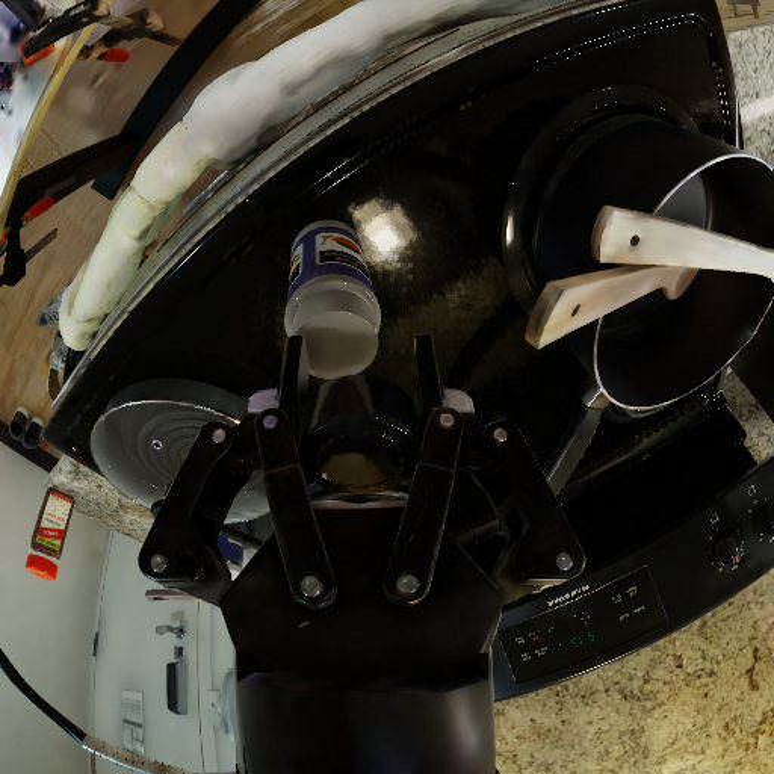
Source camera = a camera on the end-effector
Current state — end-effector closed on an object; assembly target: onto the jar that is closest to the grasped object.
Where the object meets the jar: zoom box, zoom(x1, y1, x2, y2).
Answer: zoom(250, 260, 490, 500)
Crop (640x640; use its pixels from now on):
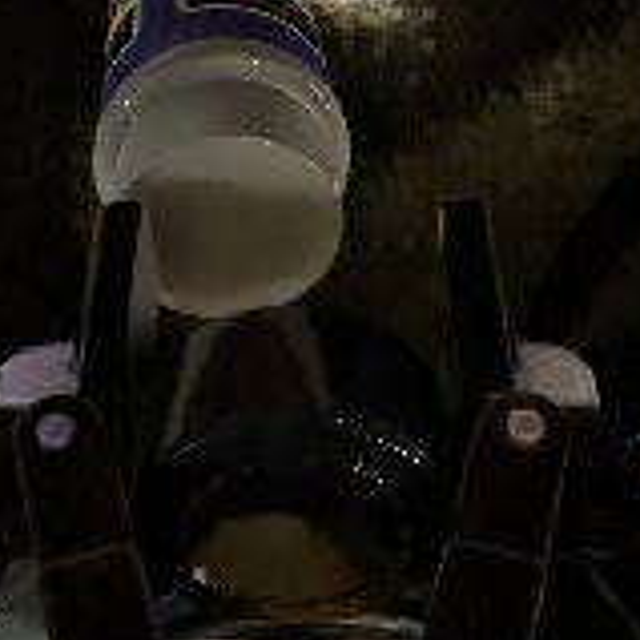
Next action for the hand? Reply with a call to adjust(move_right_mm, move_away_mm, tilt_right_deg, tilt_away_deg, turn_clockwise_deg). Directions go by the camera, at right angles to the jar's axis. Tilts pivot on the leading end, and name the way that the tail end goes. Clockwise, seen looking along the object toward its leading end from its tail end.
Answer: adjust(-6.1, -7.6, 5, 4, 0)
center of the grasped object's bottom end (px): (292,424)
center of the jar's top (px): (228,234)
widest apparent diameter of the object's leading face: 302 px
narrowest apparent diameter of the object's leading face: 218 px
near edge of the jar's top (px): (215,136)
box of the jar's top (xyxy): [113, 136, 343, 319]
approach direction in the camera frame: [-0.16, -0.69, 0.71]
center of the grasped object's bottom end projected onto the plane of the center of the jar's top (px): (268,263)
